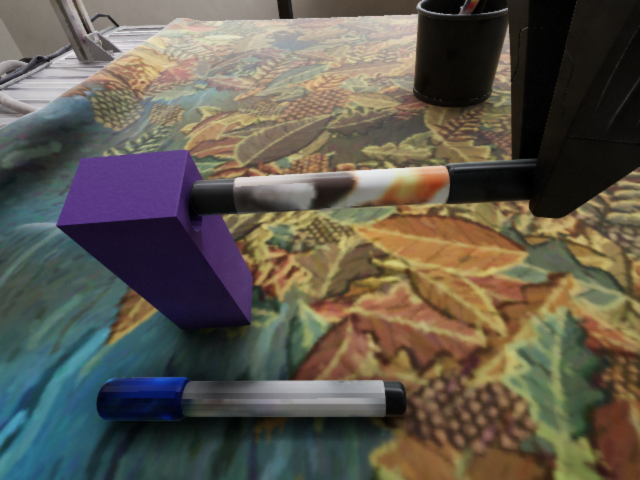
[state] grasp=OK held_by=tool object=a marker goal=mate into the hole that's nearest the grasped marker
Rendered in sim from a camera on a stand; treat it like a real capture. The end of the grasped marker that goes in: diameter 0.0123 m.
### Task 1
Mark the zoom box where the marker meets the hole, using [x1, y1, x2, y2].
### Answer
[150, 110, 310, 270]
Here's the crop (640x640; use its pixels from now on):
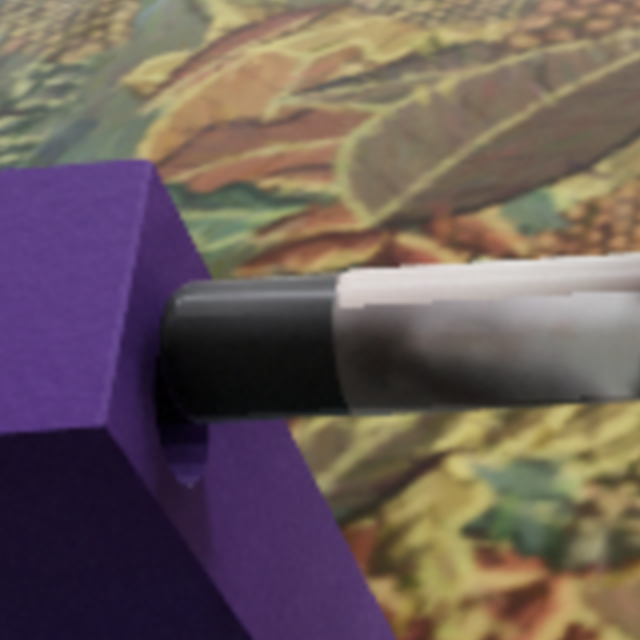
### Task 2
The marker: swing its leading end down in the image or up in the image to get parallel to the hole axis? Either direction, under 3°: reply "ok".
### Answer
ok
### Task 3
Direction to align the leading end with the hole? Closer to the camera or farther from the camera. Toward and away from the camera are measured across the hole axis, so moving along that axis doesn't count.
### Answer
Farther
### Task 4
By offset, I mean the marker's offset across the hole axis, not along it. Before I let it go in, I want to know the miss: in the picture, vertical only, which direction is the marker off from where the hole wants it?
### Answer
Up
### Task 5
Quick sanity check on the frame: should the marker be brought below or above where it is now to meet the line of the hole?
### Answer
Below
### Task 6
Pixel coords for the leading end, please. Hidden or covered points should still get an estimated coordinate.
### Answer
(176, 354)
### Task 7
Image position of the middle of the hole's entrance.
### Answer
(182, 410)
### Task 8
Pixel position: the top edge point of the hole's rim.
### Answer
(174, 334)
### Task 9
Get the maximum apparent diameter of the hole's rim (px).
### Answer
150 px
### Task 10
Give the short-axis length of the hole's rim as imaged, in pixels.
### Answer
53 px
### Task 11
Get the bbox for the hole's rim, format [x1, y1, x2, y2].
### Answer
[153, 335, 209, 485]
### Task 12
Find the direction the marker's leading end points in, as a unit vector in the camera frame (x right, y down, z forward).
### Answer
[-1.00, 0.05, 0.03]
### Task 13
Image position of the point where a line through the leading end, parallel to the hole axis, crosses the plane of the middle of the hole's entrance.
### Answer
(162, 355)
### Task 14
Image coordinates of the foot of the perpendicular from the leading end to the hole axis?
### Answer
(196, 409)
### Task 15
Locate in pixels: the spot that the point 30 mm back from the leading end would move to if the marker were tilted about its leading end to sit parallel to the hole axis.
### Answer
(527, 326)
